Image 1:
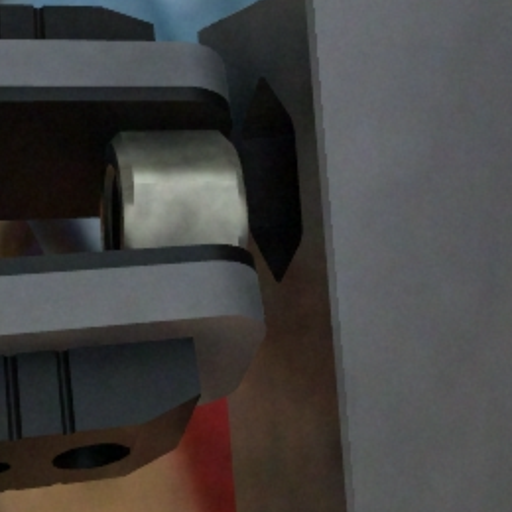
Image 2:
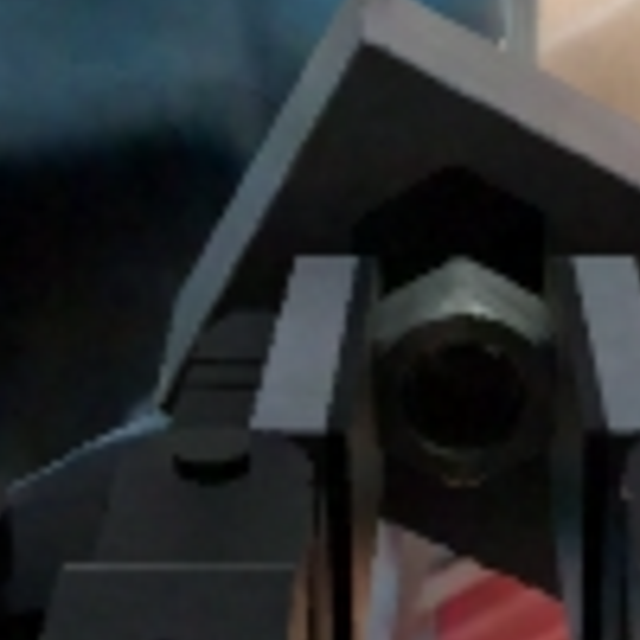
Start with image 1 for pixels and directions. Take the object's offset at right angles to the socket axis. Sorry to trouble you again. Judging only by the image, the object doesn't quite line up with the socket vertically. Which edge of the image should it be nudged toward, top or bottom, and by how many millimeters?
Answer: Top, 3.1 mm

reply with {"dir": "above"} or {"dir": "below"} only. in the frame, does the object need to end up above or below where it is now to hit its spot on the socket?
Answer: {"dir": "above"}

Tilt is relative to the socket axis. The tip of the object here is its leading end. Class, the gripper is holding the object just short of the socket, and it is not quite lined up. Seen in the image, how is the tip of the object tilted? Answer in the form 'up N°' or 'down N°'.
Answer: down 3°

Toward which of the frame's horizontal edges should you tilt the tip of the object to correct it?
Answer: Toward the top edge

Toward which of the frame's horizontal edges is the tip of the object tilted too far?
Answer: Toward the bottom edge

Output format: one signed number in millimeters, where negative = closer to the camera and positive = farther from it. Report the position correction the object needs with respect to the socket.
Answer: -4.7

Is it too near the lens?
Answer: No

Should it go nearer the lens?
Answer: Yes
